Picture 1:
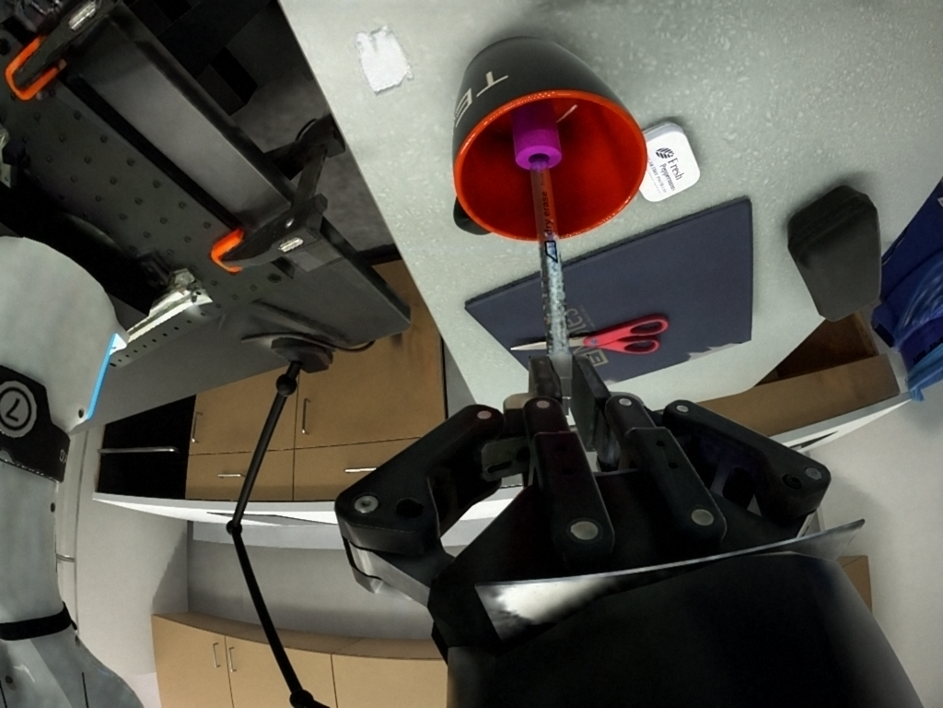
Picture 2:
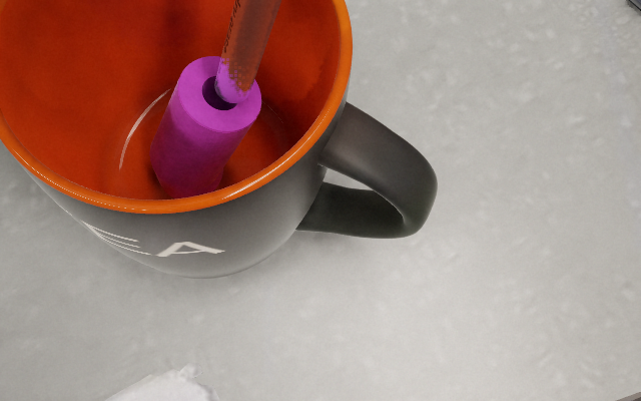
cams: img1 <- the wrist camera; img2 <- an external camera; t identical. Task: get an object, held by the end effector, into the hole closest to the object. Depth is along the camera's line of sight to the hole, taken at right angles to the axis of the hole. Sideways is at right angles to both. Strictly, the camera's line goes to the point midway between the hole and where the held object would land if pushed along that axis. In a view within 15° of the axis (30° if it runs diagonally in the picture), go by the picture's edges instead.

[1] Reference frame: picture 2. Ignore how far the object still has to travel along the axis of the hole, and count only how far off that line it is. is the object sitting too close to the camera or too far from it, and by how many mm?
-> too far from the camera, 1.5 mm

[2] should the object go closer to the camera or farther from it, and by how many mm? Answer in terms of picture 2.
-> closer to the camera, 1.5 mm

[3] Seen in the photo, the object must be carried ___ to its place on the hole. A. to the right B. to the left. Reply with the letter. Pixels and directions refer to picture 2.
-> B

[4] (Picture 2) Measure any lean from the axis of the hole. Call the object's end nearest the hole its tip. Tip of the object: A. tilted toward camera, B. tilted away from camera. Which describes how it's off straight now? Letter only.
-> B

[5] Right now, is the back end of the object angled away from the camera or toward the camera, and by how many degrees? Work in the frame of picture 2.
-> Toward the camera, 6 degrees

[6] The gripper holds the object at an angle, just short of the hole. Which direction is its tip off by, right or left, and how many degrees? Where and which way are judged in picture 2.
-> Right, 6 degrees

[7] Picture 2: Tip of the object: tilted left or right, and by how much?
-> Right by 6°

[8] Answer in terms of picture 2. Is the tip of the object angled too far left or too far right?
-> Too far right
